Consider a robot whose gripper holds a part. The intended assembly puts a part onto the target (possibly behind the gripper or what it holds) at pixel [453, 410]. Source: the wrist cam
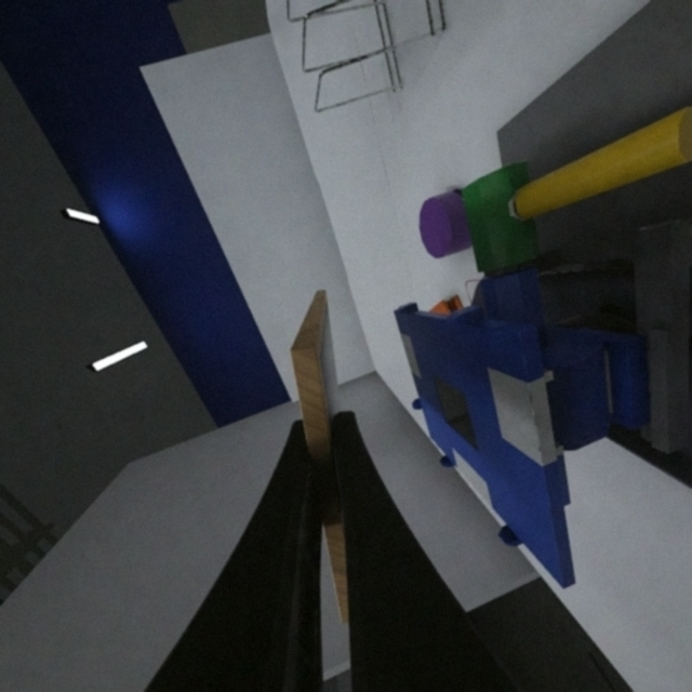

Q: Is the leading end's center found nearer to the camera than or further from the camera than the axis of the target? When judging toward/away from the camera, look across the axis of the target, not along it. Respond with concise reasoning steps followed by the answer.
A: Leading end at (337, 411), target at (453, 410)
Gap along the axis ≈ 60.4 mm
Pushed straight on, it lands at (445, 369)
Its miss has a component of 11.0 px nearer to the camera
Scale that way ≈ 0.71 px/mm
Offset = 11.0 / 0.71 = 15.5 mm
Answer: Nearer

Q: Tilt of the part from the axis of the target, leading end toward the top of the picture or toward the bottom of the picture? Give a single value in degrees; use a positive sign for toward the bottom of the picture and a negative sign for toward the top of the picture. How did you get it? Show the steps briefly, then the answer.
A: Leading end at (337, 411)
10 mm back along its center line: (317, 414)
If it were straight, that would be at (318, 419)
The difference has a component of 5.0 px toward the top of the picture
At about 2.02 px/mm, that's 5.0 / 2.02 = 2.5 mm
Its rear end leans asin(2.5 / 10) = 14° that way, so its leading end points toward the bottom of the picture
Answer: 14

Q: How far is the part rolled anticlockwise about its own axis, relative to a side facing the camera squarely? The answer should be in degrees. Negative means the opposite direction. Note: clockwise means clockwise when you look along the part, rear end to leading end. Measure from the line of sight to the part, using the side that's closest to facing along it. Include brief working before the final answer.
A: Across its leading end, its midline runs from (323, 304) to (348, 492)
Square to the camera, that would run from (327, 311) to (350, 536)
So it's rolled about 34° clockwise
Answer: -34

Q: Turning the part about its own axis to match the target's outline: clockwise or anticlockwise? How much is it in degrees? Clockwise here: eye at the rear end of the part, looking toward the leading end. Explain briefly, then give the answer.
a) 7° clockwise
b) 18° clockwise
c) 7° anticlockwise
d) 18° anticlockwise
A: Across its leading end, its midline runs from (323, 304) to (348, 492)
Matched to the target, that would run from (323, 302) to (348, 501)
So it's rolled about 7° clockwise
Answer: c

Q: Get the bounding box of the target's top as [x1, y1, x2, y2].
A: [392, 310, 564, 592]
